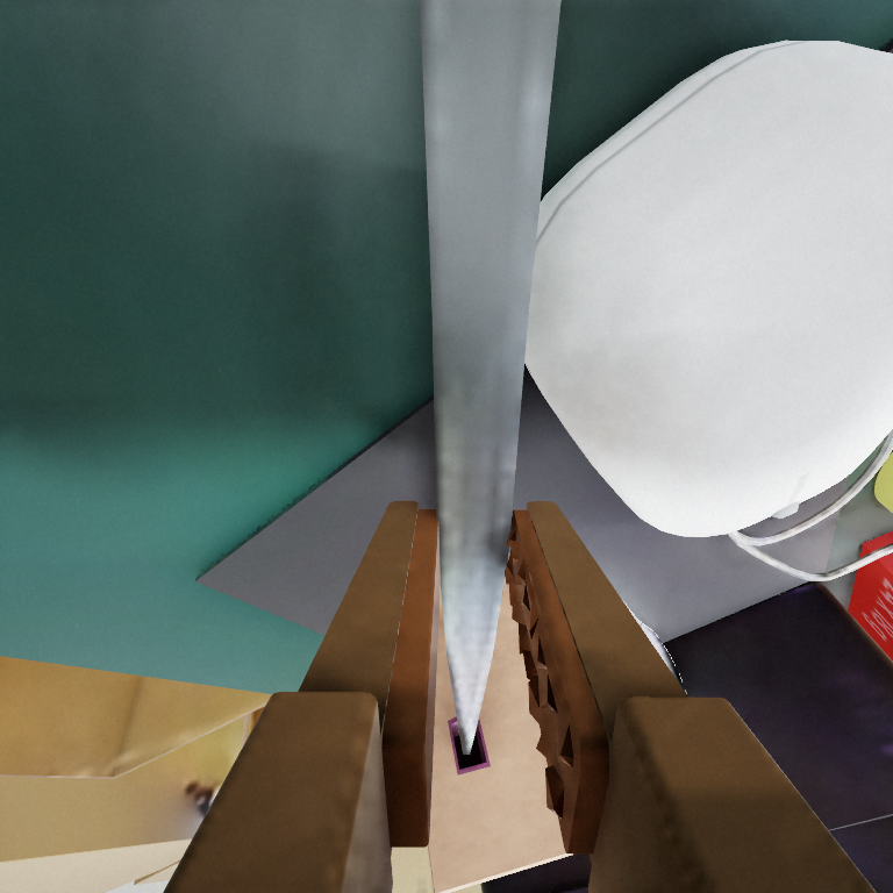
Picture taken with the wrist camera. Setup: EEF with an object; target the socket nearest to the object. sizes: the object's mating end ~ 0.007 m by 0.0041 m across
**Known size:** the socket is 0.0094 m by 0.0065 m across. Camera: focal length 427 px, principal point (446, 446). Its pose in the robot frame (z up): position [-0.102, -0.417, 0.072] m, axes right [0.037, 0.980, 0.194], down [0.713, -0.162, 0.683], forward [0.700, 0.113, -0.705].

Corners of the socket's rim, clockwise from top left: (450, 722), (476, 715), (486, 762), (459, 769)
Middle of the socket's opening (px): (468, 741)
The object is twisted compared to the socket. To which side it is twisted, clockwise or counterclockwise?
Clockwise
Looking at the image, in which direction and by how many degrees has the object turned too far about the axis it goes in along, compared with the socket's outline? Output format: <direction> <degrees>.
clockwise 13
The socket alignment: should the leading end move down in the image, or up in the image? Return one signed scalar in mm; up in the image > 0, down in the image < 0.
-0.6
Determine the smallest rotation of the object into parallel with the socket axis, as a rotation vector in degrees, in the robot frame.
[0, 10, 3]
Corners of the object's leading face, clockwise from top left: (462, 720), (469, 721), (470, 754), (462, 754)
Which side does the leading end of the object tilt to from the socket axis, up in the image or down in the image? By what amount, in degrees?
Down, 11 degrees
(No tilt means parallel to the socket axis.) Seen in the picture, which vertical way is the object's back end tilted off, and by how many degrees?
Up, 11°
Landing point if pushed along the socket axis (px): (466, 739)
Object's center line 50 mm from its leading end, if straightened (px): (464, 659)
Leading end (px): (466, 737)
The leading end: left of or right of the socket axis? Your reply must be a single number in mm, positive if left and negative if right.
0.5
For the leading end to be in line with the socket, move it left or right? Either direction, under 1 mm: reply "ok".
ok
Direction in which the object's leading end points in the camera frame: [0.01, 0.83, 0.56]
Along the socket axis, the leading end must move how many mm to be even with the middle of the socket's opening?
Hard to tell from nearly end-on: roughly 0 to 8 mm. A look from the side would settle it.
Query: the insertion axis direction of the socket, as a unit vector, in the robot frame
[1.00, 0.00, 0.00]
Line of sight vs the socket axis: 11 degrees
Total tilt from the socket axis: 11 degrees
